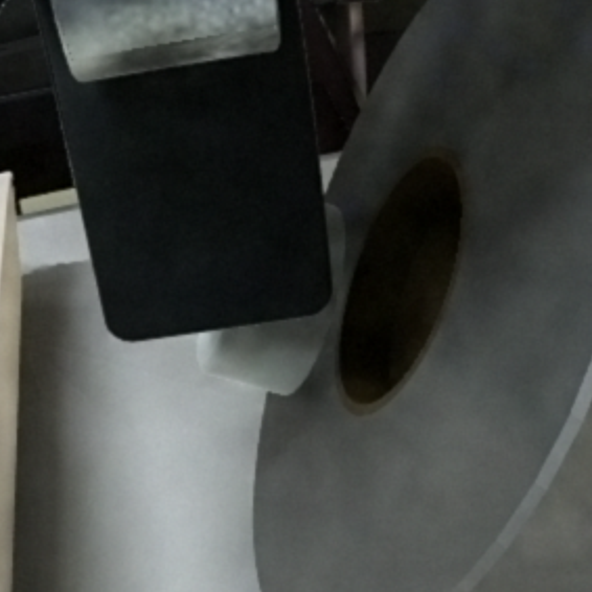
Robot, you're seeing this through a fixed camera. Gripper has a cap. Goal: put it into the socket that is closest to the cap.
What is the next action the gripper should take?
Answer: Tilt the cap's tail end 3° up in the image, pivoting on its leading end. Shift the cap 5.0 mm up in the image and 15.9 mm closer to the camera. Then guide it straight in.
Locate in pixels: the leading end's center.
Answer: (308, 300)
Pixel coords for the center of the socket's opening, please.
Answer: (395, 279)
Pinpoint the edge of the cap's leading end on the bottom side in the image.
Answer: (281, 393)
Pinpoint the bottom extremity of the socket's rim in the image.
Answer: (352, 401)
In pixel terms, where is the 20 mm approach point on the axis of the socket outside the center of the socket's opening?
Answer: (198, 211)
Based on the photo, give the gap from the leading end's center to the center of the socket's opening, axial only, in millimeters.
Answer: 3.0 mm
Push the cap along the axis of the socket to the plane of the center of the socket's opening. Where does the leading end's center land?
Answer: (331, 308)
